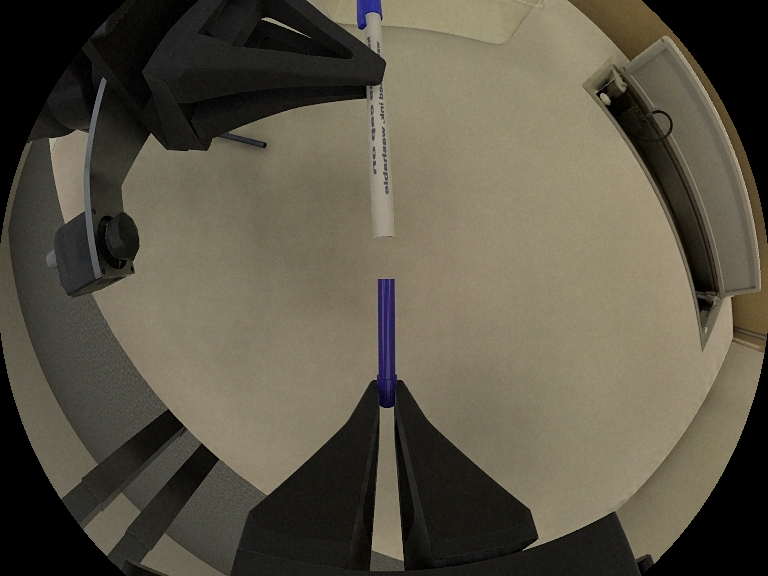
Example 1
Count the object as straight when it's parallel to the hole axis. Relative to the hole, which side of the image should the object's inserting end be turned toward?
Left

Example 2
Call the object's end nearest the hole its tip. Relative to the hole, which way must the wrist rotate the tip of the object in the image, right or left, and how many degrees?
Left, 2.2 degrees
